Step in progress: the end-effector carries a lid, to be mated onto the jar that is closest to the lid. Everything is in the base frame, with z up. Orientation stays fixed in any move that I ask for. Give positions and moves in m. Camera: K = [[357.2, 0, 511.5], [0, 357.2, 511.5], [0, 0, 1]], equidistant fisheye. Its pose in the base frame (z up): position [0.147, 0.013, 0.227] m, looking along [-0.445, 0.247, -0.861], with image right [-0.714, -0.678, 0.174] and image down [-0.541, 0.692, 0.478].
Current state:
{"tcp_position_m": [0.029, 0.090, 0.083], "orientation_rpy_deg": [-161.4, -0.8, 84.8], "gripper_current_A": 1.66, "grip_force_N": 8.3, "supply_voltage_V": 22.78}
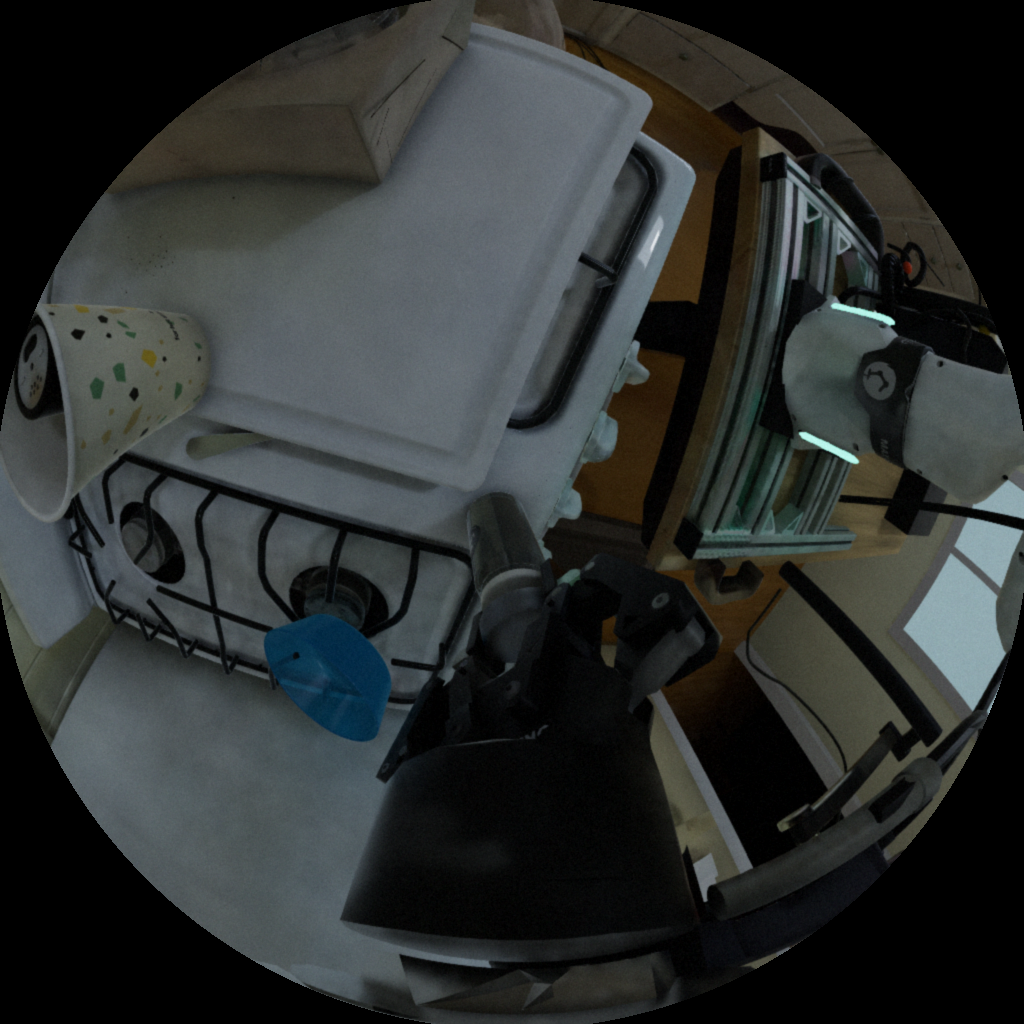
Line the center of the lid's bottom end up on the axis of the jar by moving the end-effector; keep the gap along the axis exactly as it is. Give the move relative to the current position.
[0.000, 0.000, 0.000]
